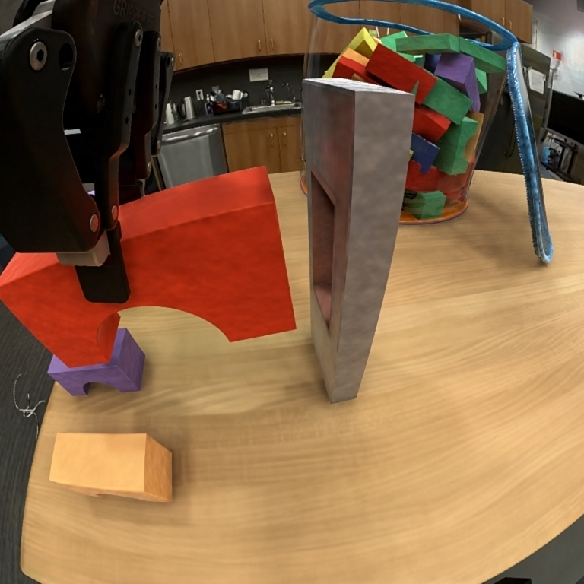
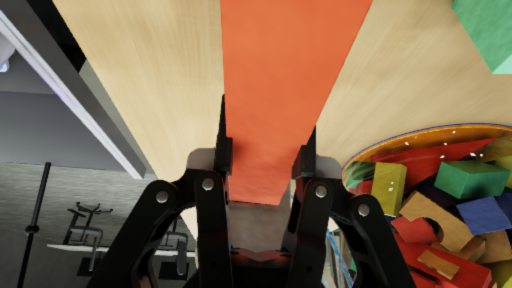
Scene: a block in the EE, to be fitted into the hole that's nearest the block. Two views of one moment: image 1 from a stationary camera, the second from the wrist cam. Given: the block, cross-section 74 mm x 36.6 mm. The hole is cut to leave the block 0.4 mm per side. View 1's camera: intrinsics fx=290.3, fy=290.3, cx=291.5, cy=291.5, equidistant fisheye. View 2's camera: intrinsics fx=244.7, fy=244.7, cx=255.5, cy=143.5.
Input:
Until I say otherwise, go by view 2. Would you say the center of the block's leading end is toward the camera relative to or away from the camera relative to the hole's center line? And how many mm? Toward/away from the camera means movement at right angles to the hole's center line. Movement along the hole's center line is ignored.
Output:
toward, 6.0 mm

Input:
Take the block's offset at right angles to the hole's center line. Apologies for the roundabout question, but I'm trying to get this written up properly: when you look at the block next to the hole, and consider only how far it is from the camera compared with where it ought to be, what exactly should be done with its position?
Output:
Move it farther from the camera

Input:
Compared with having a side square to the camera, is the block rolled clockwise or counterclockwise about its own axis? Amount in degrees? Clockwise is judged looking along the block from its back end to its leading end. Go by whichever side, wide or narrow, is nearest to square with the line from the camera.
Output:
counterclockwise, 4 degrees

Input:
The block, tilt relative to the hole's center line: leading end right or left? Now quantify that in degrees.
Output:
0 degrees

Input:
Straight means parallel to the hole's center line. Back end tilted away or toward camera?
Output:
away

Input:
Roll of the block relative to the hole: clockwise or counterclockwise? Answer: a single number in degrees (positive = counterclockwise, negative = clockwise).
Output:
-1

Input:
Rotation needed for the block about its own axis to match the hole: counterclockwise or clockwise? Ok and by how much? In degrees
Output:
counterclockwise, 1 degree

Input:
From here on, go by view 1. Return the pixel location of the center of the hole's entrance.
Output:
(321, 255)

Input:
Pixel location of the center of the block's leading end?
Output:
(281, 252)

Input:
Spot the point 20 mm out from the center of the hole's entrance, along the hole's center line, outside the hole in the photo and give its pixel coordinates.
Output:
(281, 262)

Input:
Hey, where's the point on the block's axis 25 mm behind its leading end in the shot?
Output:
(229, 263)

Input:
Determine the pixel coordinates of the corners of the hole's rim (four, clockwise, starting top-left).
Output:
(310, 170), (334, 205), (329, 332), (313, 285)

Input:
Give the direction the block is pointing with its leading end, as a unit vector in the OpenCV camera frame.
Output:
[0.98, -0.20, 0.04]

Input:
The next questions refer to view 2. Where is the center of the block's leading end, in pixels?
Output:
(257, 158)

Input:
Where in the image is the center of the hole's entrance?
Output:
(257, 162)

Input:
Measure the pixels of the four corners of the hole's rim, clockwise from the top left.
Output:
(240, 125), (278, 129), (277, 205), (231, 201)

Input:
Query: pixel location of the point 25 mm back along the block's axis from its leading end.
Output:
(260, 142)

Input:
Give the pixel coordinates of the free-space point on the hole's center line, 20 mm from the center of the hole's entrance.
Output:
(259, 151)

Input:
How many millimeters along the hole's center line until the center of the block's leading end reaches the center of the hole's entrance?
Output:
19.1 mm

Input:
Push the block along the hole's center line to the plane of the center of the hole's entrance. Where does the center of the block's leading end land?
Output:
(256, 168)

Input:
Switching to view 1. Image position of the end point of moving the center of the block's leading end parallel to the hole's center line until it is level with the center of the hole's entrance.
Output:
(321, 246)

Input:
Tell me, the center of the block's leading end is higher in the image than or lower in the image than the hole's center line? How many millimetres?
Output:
higher, 4.5 mm
